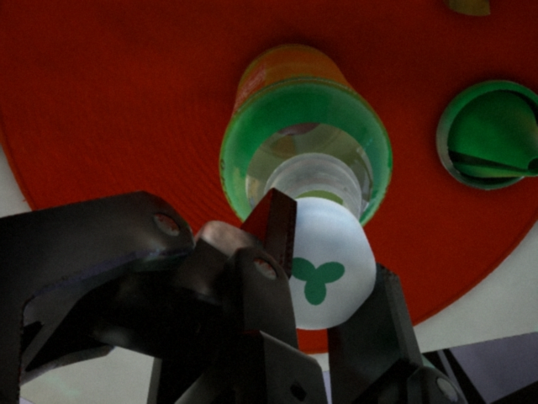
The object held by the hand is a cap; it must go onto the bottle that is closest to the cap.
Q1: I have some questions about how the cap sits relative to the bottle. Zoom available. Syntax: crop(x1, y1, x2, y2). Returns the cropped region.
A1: crop(160, 70, 390, 300)
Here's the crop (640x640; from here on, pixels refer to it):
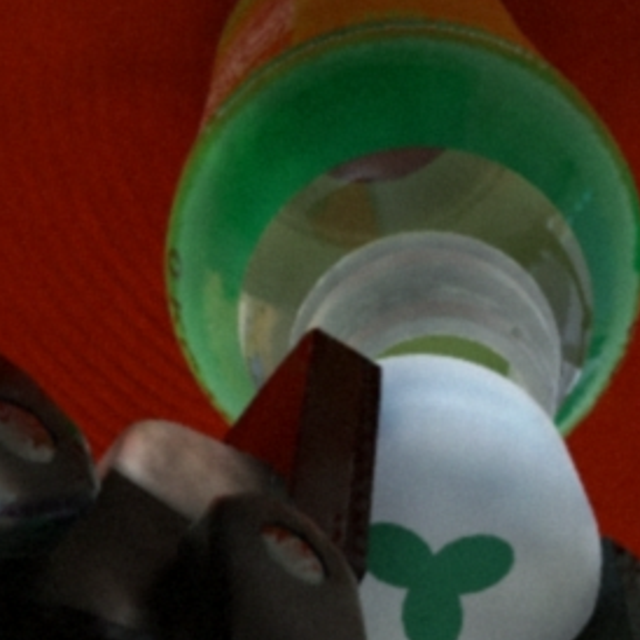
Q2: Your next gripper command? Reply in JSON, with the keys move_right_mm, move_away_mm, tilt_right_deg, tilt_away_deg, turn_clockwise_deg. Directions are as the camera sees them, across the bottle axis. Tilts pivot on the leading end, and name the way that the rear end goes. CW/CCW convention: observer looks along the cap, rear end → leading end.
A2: {"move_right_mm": 3.5, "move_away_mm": 2.0, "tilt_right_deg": -1, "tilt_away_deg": 2, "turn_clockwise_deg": 0}
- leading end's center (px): [416, 501]
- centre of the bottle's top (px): [437, 425]
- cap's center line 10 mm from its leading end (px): [424, 546]
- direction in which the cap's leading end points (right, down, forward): [-0.01, -0.33, 0.95]
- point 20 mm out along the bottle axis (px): [453, 506]
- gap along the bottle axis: 22 mm
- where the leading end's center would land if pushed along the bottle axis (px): [402, 414]
